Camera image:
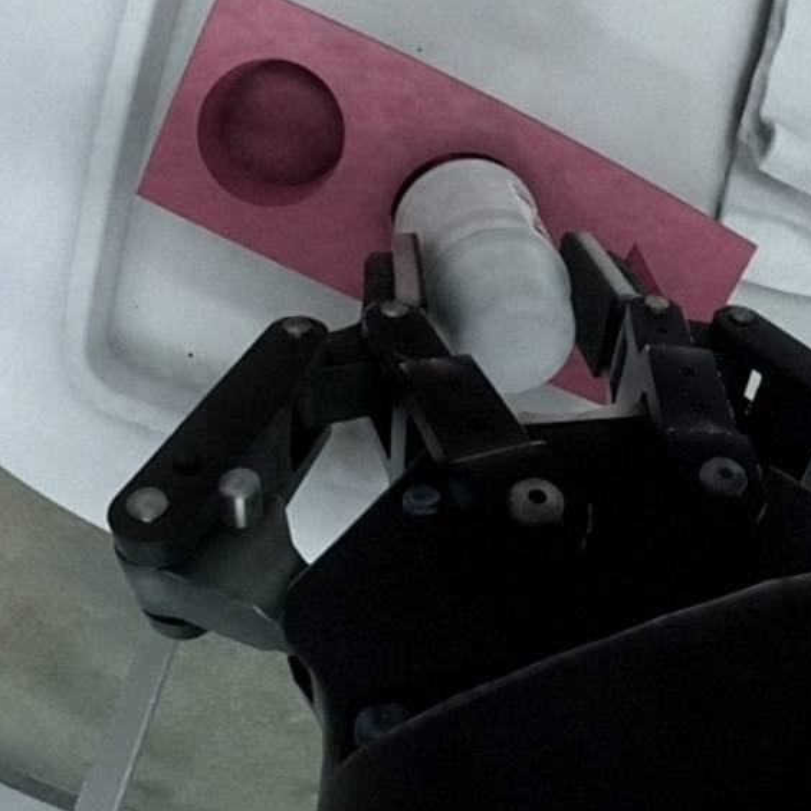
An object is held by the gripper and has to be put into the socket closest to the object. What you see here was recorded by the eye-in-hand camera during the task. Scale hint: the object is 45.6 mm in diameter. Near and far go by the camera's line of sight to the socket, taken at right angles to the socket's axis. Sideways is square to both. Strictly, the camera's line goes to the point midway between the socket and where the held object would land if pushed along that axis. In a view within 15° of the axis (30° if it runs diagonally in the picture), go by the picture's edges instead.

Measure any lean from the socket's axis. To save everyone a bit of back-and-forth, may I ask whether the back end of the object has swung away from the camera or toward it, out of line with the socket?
Away
